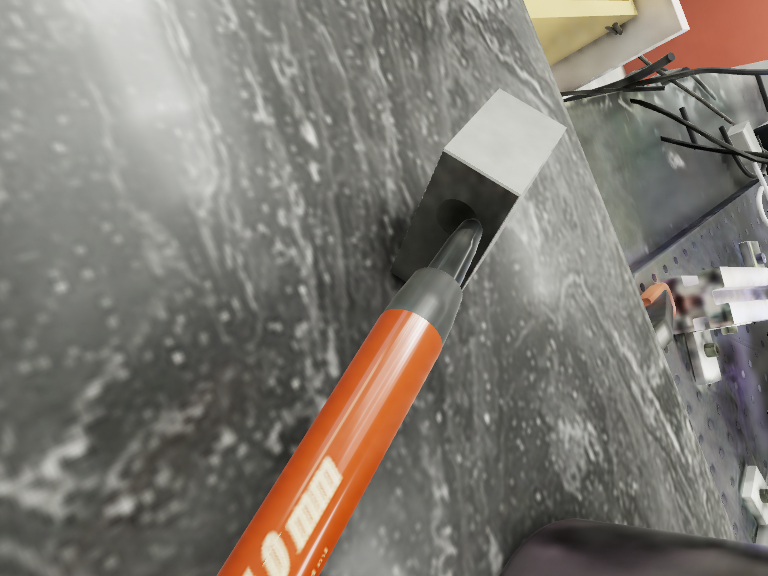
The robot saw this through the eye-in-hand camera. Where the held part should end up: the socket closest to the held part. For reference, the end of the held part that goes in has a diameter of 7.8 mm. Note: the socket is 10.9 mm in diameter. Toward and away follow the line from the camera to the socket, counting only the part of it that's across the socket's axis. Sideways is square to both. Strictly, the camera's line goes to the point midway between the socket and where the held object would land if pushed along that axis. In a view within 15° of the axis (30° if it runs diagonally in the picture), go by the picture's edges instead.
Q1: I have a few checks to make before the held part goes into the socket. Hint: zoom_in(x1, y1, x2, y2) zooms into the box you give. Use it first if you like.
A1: zoom_in(440, 170, 600, 330)
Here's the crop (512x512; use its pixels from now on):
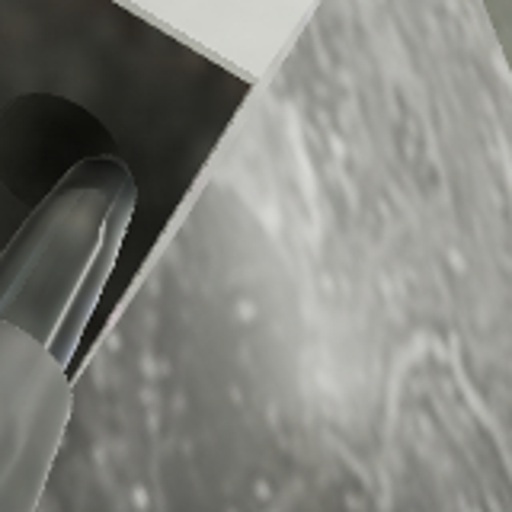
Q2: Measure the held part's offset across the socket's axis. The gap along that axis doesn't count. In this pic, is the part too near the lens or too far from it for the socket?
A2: Too near
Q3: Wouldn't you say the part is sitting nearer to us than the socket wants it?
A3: Yes
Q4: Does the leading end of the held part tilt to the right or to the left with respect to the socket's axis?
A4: left
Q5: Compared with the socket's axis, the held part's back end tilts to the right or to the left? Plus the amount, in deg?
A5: right, 4°
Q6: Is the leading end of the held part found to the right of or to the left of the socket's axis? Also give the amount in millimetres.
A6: right, 4 mm
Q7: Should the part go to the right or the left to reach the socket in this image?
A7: The left
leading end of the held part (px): [114, 166]
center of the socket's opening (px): [54, 157]
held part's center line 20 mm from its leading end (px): [8, 347]
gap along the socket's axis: 0 mm
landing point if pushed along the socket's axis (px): [114, 165]
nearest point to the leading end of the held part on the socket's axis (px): [53, 158]
